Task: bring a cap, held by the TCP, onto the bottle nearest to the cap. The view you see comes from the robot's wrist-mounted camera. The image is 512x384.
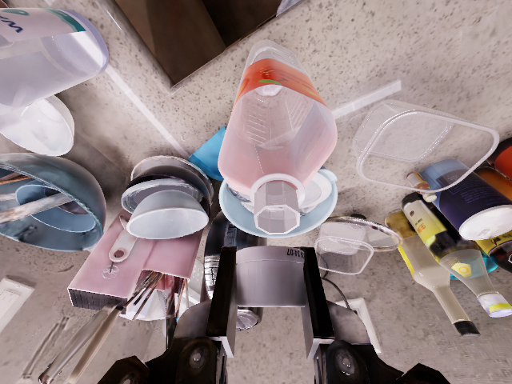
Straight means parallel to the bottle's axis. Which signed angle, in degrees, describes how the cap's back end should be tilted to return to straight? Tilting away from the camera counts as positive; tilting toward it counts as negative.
-20°
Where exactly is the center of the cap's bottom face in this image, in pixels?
(269, 253)
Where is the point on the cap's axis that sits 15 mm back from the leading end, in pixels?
(270, 288)
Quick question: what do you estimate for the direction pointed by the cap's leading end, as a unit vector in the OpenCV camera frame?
[0.01, -0.88, 0.47]
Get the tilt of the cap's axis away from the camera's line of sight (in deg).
79
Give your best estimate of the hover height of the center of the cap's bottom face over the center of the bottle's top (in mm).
19.7
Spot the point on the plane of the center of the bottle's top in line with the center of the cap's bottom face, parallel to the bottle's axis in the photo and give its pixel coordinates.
(269, 220)
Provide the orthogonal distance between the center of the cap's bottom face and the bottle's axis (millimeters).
4.2
